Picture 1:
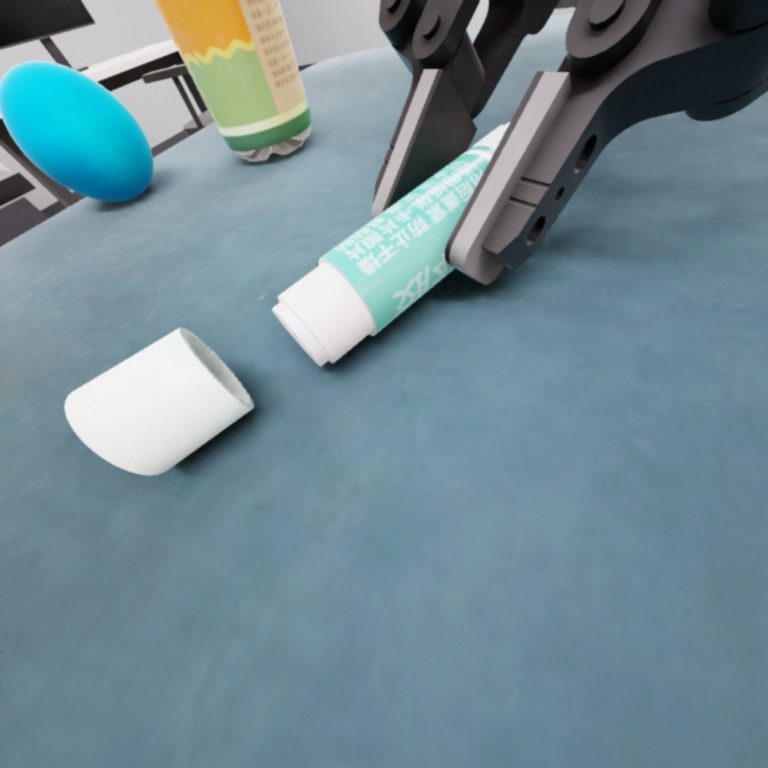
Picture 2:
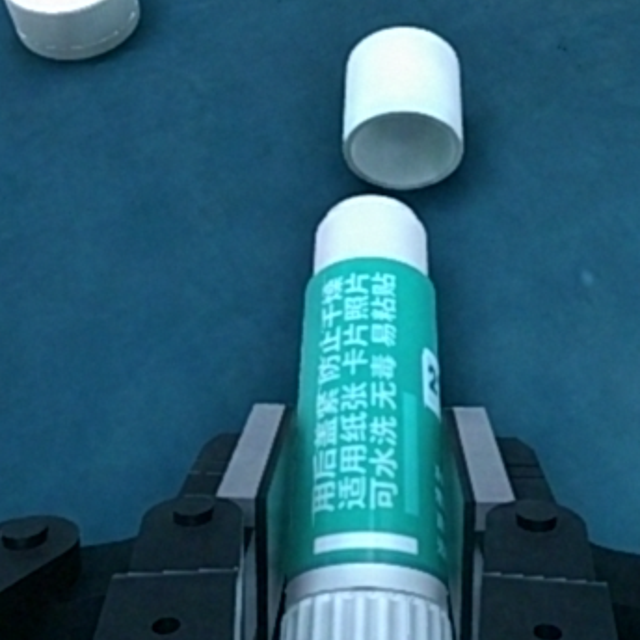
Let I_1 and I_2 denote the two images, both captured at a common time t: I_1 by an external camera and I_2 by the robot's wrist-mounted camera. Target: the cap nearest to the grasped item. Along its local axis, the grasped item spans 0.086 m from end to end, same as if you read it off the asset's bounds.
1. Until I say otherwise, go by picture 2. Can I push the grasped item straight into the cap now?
Not yet. Swing the grasped item's back end 4° away from the viewer, pivoting on its leading end. Move the grasped item 6.2 mm to the right. Then slide it straight in.
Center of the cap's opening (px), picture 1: [220, 369]
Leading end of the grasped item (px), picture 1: [296, 339]
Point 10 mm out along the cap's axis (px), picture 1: [255, 346]
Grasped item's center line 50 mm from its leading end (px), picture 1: [432, 232]
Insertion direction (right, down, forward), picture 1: [-0.76, 0.61, -0.24]
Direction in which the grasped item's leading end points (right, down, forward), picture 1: [-0.74, 0.65, -0.18]
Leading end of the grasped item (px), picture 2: [371, 227]
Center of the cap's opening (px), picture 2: [402, 152]
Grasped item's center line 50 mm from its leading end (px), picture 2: [368, 459]
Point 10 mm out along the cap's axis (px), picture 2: [402, 189]
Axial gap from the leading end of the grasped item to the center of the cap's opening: 19.4 mm
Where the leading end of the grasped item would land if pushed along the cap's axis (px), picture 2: [373, 152]
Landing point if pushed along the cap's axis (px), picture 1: [230, 384]
